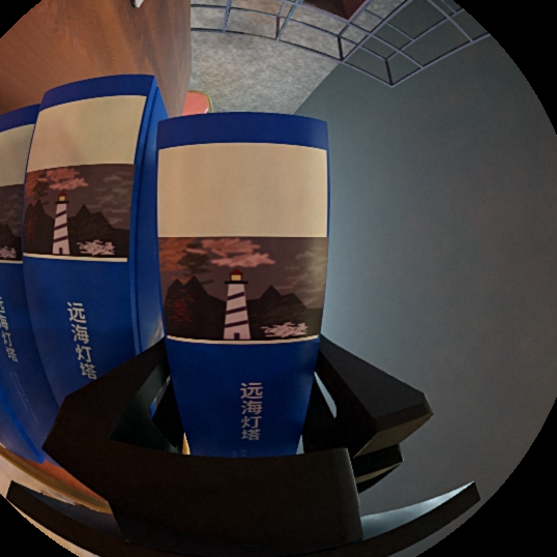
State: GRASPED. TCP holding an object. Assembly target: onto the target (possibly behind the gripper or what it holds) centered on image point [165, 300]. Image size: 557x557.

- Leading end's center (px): (206, 335)
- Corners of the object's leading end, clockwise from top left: (157, 120), (216, 188), (222, 382), (208, 506)
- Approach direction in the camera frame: [-0.98, -0.05, -0.19]
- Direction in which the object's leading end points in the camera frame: [-1.00, 0.00, -0.02]
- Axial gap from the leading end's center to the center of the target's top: 28.3 mm
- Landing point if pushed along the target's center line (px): (164, 333)
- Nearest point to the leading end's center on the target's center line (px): (207, 302)
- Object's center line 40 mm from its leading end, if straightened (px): (263, 335)
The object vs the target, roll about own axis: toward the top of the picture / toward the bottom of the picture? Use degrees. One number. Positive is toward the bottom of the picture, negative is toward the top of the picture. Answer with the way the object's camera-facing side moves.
1
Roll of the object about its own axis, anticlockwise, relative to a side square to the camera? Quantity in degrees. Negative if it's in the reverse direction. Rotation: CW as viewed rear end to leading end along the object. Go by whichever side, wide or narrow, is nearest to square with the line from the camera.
29
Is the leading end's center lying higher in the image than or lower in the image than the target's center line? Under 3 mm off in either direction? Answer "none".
Lower
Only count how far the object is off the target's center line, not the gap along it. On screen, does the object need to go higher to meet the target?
Yes
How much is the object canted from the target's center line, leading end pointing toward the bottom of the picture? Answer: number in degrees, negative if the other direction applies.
1
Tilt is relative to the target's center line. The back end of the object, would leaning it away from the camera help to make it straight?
Yes
